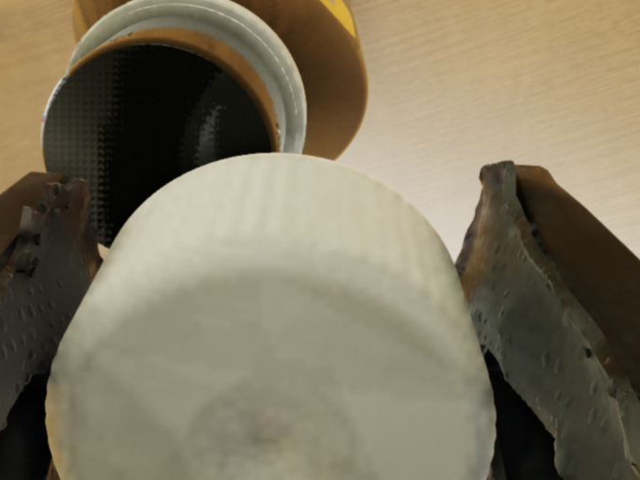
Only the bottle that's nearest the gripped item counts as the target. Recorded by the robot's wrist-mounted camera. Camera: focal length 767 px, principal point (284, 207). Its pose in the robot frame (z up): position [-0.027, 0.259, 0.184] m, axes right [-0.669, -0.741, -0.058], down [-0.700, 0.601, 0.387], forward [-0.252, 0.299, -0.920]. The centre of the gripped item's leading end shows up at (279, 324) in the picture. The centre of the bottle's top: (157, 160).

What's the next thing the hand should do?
Shift the gripped item 15.6 mm left and 2.5 mm to the near side. Then slide it straight on.
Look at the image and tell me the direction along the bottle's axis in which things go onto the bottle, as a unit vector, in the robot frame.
[0.00, 0.00, -1.00]
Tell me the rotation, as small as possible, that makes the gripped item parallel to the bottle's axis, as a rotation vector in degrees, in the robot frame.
[-1, 1, 0]
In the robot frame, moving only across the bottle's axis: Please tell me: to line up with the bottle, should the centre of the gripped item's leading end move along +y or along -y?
+y
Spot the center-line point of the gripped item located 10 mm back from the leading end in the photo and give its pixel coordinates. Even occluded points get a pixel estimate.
(272, 399)
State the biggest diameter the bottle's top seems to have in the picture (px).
248
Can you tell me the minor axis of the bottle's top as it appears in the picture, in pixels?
224
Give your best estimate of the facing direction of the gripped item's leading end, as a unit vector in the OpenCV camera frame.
[0.04, -0.39, 0.92]
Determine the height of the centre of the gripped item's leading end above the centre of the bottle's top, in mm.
19.1
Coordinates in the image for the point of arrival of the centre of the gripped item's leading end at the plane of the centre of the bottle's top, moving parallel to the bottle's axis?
(290, 229)
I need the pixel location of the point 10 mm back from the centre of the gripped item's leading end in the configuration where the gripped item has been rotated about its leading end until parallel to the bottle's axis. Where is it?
(270, 399)
